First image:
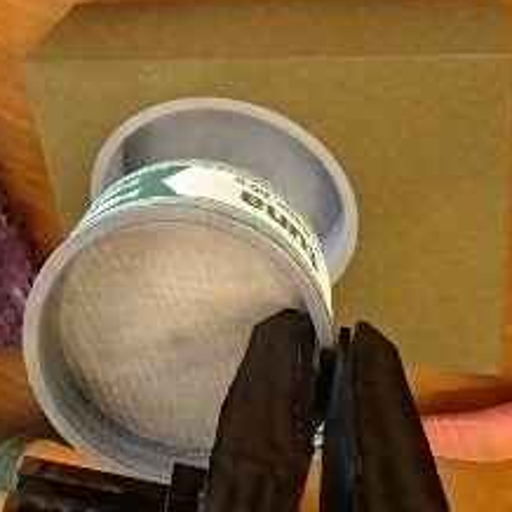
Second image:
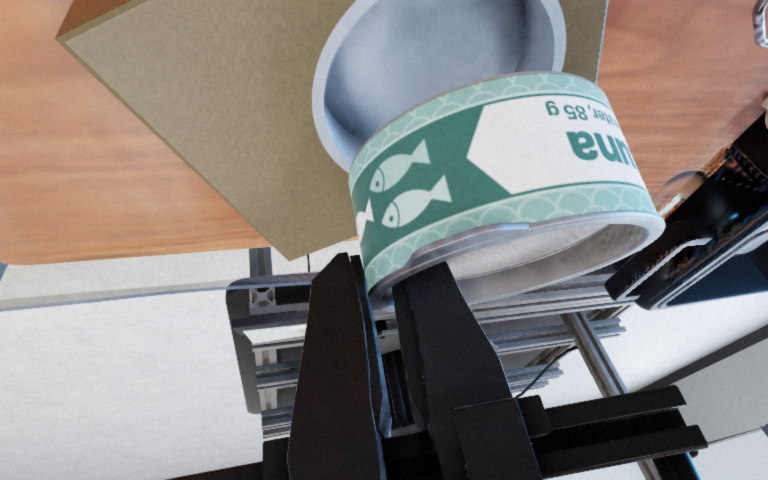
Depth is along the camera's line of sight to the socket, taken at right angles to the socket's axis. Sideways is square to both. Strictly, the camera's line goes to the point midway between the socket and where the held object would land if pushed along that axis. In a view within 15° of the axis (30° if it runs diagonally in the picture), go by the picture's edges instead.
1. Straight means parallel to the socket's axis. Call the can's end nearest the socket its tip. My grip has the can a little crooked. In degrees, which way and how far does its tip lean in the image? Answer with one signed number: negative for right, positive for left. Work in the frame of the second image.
-8.5°

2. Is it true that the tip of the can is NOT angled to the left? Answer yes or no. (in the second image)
yes

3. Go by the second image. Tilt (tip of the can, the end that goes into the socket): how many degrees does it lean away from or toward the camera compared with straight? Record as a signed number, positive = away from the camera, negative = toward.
-13.7°

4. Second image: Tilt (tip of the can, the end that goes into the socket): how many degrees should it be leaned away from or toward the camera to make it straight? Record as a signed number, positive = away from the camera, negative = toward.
13.7°
